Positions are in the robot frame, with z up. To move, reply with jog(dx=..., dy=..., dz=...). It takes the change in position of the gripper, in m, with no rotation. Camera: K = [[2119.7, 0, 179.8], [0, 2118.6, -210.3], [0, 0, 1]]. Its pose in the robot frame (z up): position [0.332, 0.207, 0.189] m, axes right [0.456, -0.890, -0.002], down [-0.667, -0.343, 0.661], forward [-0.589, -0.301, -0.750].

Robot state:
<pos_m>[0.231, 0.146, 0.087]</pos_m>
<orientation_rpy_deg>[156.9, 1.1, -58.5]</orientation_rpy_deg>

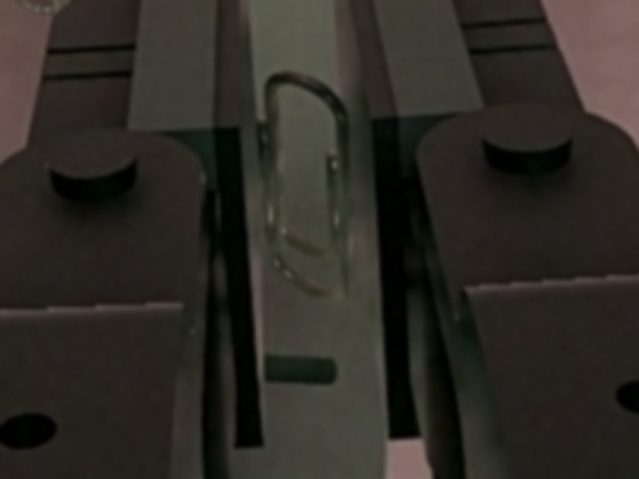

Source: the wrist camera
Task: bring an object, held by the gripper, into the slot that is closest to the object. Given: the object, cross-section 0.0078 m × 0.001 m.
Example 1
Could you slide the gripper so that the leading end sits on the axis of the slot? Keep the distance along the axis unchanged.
jog(dx=-0.001, dy=0.002, dz=0.000)
